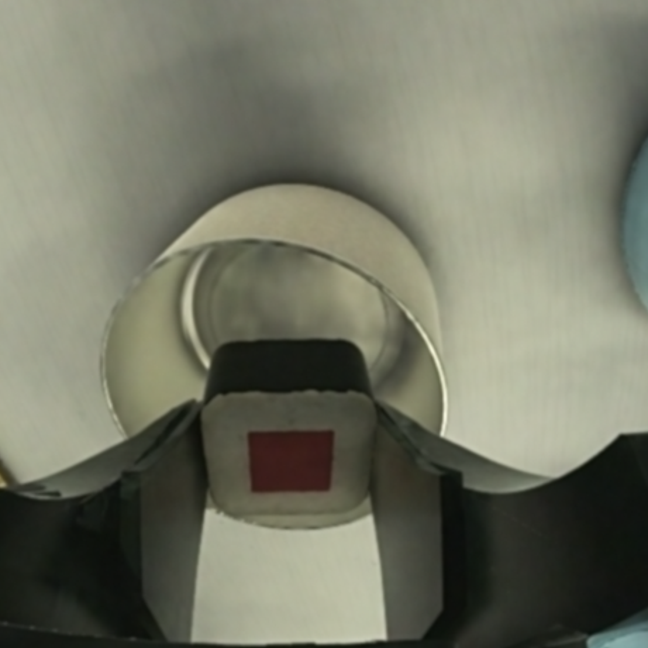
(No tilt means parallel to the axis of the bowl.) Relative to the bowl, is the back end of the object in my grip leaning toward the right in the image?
Yes

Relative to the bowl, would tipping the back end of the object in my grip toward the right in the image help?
No

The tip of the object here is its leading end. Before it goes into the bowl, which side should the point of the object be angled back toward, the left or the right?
It should be angled back toward the right.

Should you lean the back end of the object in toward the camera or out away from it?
away

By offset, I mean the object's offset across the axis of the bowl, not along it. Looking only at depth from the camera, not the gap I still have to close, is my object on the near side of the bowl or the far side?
It's on the near side.

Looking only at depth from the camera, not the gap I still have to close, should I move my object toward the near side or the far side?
Toward the far side.

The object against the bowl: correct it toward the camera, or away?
away

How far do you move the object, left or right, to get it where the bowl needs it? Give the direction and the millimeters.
5.8 mm left

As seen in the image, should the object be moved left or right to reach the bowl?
Left
